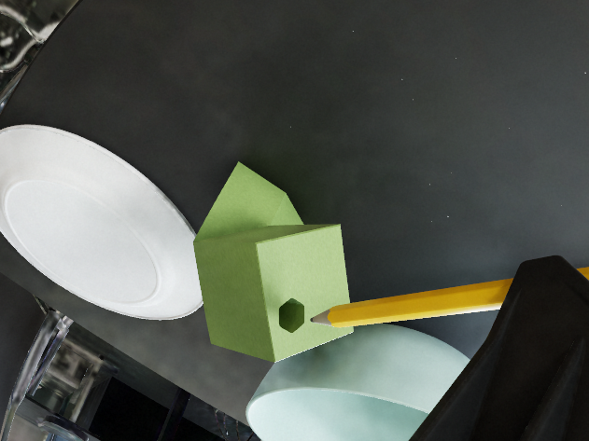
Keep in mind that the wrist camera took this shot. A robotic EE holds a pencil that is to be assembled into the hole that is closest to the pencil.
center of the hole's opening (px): (291, 315)
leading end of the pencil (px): (311, 320)
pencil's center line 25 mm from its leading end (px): (356, 313)
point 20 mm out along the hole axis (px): (324, 321)
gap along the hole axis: 15 mm
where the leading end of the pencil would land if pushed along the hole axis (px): (288, 316)
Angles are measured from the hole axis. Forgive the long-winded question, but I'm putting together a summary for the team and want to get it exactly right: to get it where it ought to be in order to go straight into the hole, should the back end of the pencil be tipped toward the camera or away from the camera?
Away
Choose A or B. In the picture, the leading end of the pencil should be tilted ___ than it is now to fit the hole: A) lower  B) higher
B
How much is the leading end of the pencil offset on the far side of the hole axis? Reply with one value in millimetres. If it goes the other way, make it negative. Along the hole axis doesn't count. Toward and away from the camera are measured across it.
-2
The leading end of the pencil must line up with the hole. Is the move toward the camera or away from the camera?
away
